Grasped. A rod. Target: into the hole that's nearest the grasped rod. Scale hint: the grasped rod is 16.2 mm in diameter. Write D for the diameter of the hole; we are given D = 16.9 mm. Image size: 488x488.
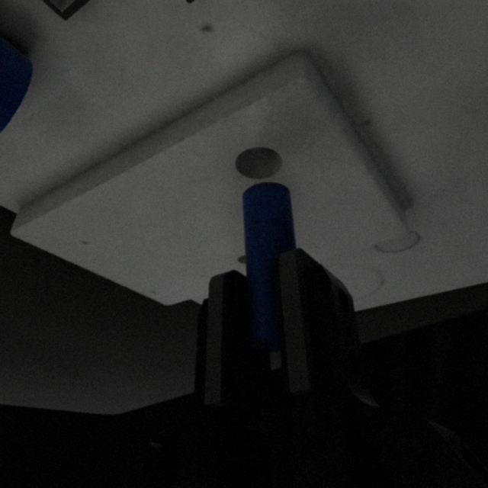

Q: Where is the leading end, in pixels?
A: [266, 194]
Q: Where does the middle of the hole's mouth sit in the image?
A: [259, 164]
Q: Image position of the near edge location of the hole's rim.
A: [258, 147]
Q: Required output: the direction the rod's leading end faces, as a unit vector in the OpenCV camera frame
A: [-0.04, -0.87, 0.49]
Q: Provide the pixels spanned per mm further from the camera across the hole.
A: 1.8
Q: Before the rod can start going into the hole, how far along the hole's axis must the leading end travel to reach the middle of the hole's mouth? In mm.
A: 15.7 mm
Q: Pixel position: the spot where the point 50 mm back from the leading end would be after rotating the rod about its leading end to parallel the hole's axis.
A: [271, 339]
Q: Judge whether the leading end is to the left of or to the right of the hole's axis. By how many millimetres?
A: Right, 2.1 mm
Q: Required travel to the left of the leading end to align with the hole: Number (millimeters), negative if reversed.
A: 2.1
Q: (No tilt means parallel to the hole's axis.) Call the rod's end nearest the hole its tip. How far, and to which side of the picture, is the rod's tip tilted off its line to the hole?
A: 2° to the left
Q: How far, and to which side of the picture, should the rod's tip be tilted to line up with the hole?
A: 2° to the right
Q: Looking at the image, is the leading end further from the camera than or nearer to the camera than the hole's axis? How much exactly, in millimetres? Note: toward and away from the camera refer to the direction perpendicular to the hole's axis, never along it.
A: Nearer, 2.8 mm
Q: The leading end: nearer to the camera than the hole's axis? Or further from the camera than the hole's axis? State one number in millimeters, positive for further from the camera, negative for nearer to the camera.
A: -2.8
